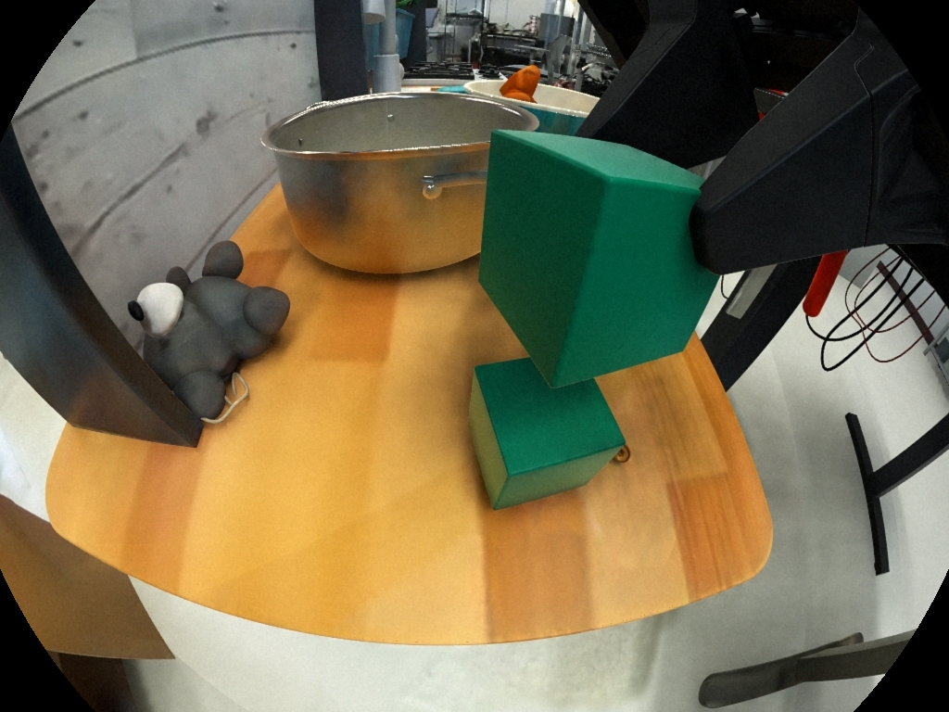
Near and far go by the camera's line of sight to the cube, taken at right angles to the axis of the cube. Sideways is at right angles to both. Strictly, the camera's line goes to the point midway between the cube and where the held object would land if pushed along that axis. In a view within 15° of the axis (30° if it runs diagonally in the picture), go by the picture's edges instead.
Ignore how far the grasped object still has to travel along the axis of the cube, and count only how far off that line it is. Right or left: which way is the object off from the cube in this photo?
It's off to the left.
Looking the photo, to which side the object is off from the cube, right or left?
Left
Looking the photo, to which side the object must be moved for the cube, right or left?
Right
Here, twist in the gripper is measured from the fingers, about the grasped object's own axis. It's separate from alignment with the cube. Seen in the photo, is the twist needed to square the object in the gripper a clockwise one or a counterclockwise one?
It's a clockwise twist.
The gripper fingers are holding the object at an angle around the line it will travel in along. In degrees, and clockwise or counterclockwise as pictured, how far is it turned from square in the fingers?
4.7 degrees, counterclockwise
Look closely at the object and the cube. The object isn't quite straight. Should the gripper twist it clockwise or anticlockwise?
clockwise
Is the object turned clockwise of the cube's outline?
No.
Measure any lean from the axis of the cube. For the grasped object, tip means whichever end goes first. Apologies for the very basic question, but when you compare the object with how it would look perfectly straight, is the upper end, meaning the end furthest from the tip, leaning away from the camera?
Yes
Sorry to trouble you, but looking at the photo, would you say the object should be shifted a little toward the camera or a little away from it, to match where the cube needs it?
toward
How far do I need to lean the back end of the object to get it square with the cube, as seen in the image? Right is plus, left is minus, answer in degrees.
3.6°
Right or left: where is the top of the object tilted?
left
